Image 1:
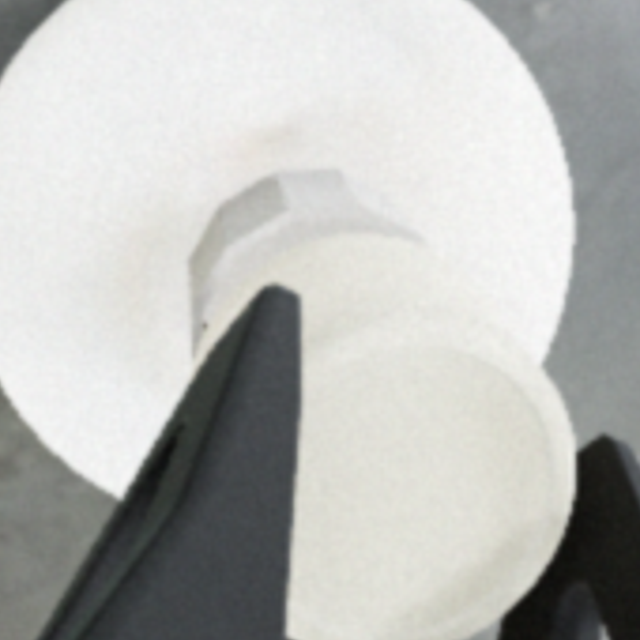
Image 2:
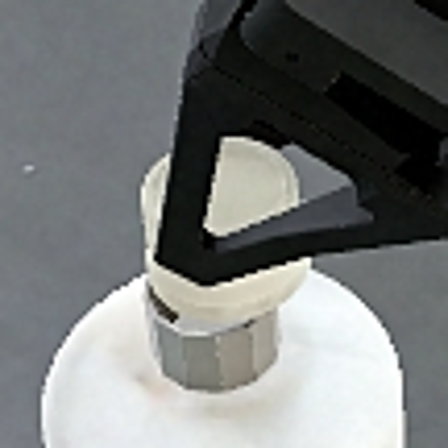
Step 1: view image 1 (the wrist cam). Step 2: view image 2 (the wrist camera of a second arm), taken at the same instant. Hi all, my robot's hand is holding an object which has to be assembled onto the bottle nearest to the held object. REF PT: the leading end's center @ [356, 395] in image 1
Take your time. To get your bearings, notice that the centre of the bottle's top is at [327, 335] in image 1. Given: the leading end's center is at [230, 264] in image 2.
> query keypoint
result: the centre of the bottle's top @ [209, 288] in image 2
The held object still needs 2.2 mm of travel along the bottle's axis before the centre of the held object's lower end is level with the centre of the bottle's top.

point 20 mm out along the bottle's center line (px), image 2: [201, 228]
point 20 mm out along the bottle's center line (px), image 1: [354, 405]
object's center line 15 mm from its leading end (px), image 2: [224, 219]
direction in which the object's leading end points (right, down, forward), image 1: [-0.25, -0.18, 0.95]
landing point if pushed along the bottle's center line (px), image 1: [354, 388]
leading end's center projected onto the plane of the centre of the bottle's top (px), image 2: [231, 271]

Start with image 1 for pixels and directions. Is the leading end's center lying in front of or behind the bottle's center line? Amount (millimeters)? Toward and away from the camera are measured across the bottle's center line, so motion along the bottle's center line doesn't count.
7.6 mm behind

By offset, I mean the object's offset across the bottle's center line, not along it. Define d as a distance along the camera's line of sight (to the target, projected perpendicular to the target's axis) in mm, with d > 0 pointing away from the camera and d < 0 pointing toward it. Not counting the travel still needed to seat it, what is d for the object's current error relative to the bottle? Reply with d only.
7.6
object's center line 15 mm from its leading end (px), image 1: [382, 451]

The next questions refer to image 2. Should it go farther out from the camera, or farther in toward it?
Farther in toward the camera, 5.0 mm.
